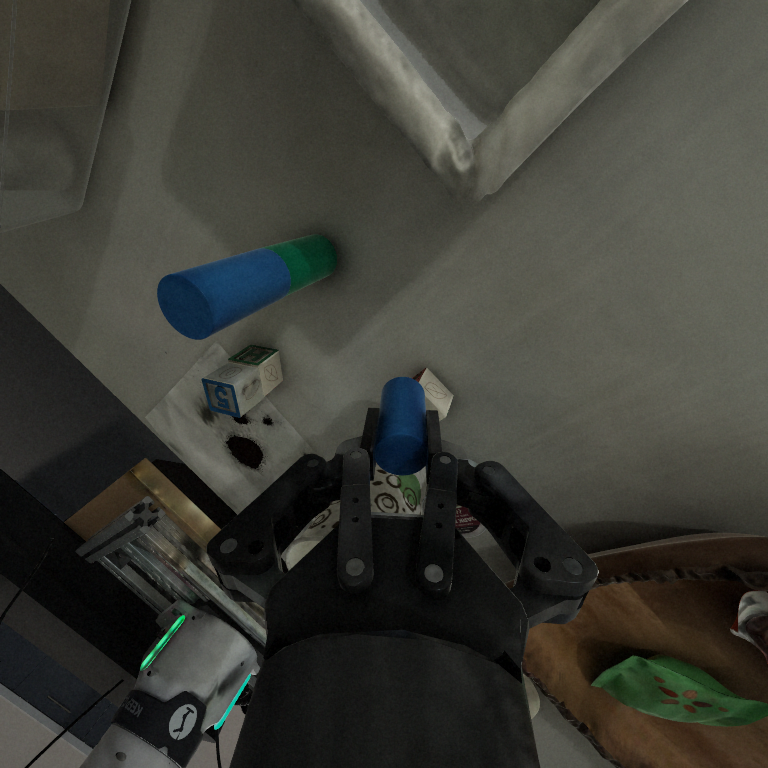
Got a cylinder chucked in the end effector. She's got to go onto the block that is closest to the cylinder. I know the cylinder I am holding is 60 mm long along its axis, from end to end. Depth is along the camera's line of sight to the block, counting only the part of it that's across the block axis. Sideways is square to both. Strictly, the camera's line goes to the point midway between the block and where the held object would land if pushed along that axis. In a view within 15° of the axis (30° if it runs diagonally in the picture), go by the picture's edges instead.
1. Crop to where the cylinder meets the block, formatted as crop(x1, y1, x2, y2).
crop(300, 320, 500, 520)
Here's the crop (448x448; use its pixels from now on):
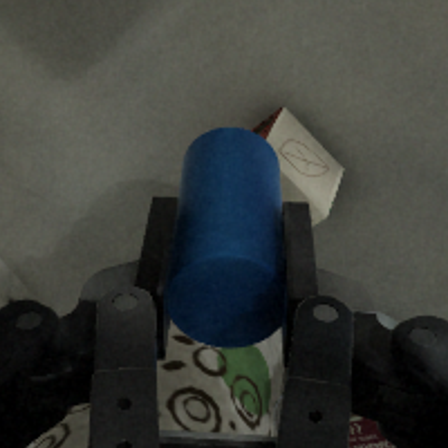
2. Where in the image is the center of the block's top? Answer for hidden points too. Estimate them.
(260, 206)
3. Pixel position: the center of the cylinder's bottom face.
(230, 168)
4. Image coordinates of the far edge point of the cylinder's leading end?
(213, 205)
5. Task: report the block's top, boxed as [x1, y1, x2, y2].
[196, 147, 328, 260]
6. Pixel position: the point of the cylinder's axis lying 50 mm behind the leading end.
(227, 277)
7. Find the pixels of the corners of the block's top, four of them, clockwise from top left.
(196, 195), (260, 147), (328, 217), (260, 260)
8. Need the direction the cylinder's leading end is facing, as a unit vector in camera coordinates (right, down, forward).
[0.06, -0.51, 0.86]
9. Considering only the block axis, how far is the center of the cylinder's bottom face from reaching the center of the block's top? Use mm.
7.0 mm
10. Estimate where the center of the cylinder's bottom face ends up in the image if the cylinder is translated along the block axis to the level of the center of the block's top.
(237, 156)
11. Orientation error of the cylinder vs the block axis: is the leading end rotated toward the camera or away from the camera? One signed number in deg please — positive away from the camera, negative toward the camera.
+6
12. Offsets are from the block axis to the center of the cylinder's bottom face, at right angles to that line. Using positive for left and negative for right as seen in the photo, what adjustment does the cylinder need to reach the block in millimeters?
-13.5 mm
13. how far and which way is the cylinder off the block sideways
13.5 mm left
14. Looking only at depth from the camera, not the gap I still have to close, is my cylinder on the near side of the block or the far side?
It's on the near side.
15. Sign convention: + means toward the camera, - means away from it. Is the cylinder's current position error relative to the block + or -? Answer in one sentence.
The error is +.
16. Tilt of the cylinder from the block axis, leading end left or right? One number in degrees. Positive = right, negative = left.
-15
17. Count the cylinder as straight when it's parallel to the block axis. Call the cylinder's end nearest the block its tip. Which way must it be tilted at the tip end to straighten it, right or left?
right
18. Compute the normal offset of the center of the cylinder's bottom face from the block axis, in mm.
18.6 mm
